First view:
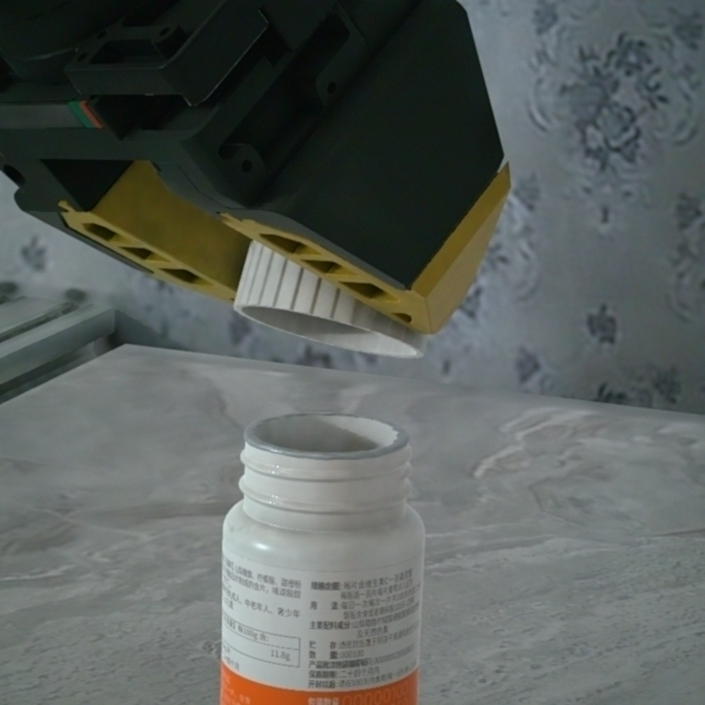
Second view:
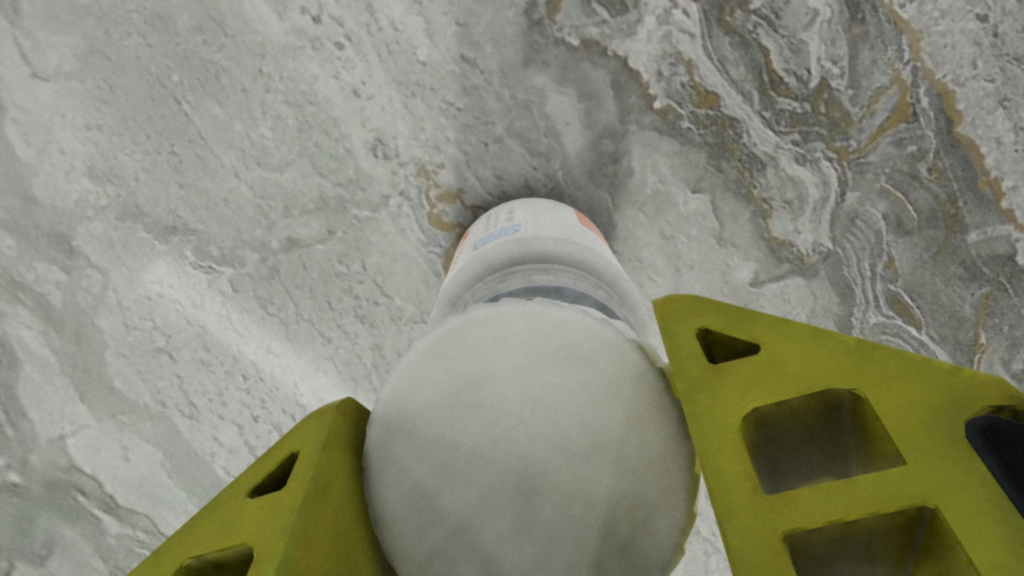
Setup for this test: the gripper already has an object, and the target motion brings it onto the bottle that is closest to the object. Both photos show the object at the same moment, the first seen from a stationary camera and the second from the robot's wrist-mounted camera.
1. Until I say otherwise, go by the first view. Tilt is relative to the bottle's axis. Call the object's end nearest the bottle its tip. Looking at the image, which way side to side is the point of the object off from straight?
Left
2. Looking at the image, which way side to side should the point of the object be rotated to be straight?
Right
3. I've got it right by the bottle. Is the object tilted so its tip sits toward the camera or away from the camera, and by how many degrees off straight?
Tip toward the camera, 21°
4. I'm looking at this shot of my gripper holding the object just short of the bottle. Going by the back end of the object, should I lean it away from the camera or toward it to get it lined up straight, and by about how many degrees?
Toward the camera, 21°
